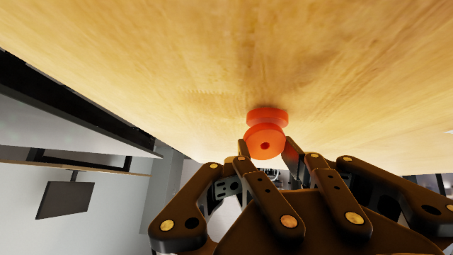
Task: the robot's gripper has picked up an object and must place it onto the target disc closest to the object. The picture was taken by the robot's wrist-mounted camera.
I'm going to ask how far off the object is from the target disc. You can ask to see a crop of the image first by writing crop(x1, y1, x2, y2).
crop(200, 80, 300, 180)
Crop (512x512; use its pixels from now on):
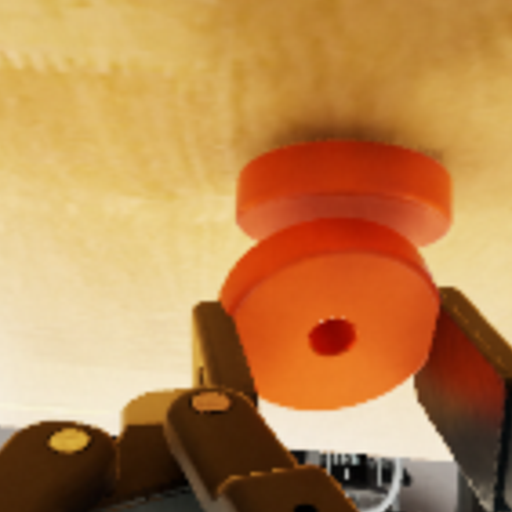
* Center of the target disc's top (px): (341, 229)
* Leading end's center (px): (321, 300)
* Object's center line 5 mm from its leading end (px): (327, 319)
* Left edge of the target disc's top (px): (234, 227)
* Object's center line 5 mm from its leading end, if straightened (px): (321, 328)
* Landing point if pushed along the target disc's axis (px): (323, 233)
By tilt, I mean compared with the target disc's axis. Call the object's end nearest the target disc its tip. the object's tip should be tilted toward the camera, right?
yes
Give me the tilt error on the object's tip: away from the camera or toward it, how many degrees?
Away from the camera, 35°
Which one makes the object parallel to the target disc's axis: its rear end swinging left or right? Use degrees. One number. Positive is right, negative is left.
-12
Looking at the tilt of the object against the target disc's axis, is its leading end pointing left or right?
Left
